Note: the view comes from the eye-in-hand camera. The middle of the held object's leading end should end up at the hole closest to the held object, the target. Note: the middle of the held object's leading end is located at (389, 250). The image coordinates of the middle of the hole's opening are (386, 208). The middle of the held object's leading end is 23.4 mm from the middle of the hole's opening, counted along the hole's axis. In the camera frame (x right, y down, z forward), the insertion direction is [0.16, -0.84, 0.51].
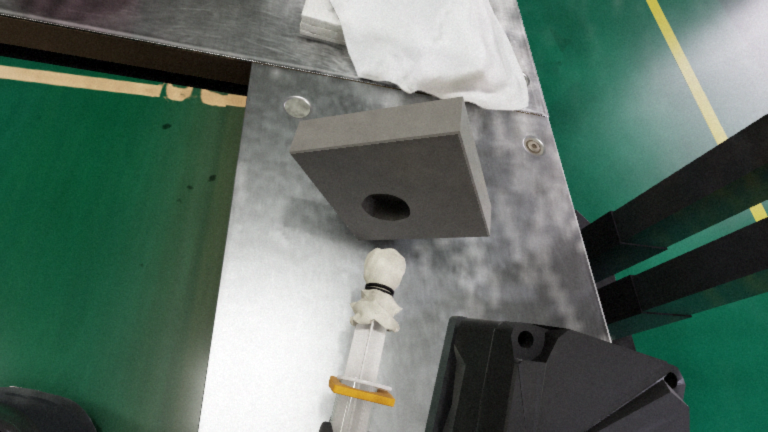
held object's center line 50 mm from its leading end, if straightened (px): (370, 357)
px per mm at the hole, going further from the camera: 1.0
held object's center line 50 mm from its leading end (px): (365, 358)
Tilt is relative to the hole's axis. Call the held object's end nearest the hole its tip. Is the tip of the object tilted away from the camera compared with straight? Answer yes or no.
no
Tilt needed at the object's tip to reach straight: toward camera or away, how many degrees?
Away, 7°
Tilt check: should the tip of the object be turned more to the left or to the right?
left
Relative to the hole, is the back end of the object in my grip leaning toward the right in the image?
No
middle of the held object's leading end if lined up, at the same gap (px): (378, 249)
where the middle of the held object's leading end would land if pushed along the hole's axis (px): (396, 209)
